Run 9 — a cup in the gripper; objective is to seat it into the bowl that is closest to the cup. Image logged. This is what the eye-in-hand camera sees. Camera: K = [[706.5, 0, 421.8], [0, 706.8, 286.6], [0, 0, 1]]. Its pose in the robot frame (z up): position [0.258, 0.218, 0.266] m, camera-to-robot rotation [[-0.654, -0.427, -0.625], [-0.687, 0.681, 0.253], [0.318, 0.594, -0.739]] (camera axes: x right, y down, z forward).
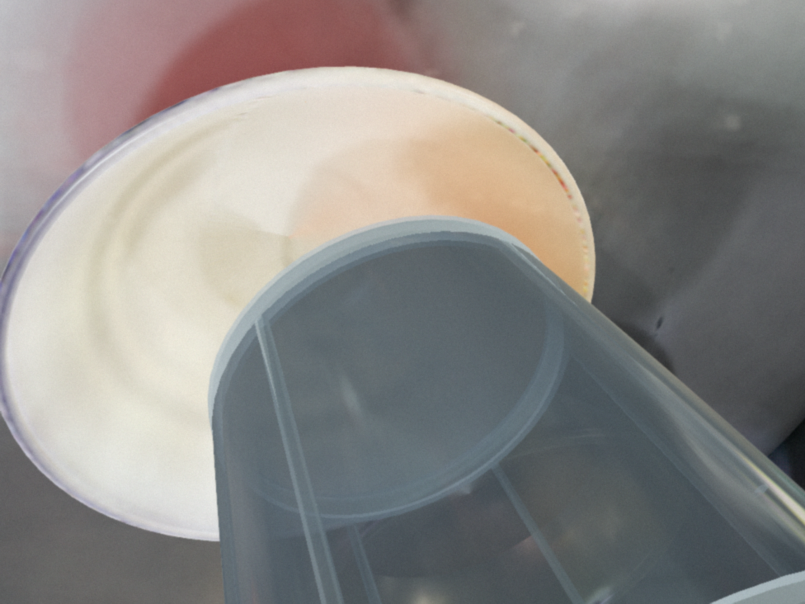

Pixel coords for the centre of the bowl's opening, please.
(331, 360)
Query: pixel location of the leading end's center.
(395, 374)
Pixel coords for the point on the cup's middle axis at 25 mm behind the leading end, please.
(421, 424)
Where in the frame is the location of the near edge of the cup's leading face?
(346, 230)
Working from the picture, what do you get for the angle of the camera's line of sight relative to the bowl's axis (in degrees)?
44.9
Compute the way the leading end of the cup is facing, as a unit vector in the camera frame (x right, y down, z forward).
[-0.36, -0.55, 0.75]
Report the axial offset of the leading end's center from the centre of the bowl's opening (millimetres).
6.5
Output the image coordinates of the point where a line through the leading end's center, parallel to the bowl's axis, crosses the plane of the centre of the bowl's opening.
(390, 362)
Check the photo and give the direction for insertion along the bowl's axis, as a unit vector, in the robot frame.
[0.00, 0.00, -1.00]
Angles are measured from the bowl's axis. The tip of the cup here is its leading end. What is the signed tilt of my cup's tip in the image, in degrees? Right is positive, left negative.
-3.1°
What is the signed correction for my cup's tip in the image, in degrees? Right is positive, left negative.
3.1°
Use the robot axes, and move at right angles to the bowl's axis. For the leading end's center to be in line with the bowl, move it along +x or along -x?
+x
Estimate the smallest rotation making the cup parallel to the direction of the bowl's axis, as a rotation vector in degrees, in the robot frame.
[-4, 0, 0]
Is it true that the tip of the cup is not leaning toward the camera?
Yes
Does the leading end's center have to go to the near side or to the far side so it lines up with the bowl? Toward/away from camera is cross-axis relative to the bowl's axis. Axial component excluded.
near side
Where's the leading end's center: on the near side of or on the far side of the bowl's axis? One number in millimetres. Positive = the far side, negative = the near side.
11.8
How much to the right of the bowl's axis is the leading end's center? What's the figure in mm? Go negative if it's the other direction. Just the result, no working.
19.0
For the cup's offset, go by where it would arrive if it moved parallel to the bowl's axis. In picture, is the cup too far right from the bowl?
Yes
